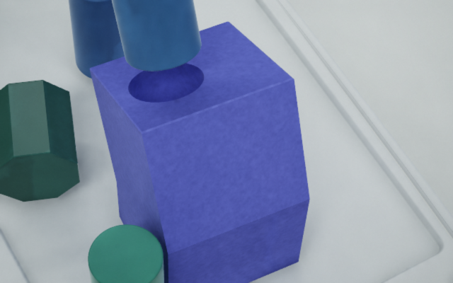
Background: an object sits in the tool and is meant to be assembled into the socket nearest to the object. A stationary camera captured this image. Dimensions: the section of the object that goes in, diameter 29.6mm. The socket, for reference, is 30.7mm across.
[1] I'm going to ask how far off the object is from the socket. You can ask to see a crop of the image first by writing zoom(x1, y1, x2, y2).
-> zoom(100, 0, 320, 220)
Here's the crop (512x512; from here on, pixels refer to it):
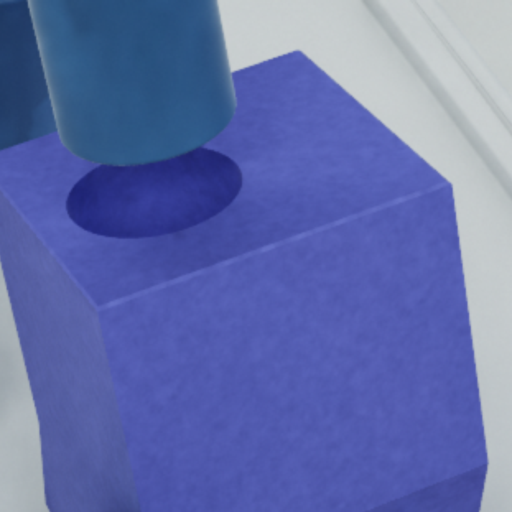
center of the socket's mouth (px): [154, 191]
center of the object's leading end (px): [148, 119]
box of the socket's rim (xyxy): [66, 146, 242, 238]
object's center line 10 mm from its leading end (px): [136, 66]
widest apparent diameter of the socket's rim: 179 px
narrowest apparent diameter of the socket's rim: 87 px
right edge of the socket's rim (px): [242, 173]
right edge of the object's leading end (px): [236, 101]
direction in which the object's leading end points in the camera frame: [0.15, 0.82, 0.56]
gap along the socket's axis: 20 mm
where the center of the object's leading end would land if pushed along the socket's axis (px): [169, 226]
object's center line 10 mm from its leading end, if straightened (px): [137, 65]
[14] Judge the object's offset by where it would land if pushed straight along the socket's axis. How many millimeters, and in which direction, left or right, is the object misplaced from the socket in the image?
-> 1 mm, right
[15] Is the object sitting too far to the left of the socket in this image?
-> No
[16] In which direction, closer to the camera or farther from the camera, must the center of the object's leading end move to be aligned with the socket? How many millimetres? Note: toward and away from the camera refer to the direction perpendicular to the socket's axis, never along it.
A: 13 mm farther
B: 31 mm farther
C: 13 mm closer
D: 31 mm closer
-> A
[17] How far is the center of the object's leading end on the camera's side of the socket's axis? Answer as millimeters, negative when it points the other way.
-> 13
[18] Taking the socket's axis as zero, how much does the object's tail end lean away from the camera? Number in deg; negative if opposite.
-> -1
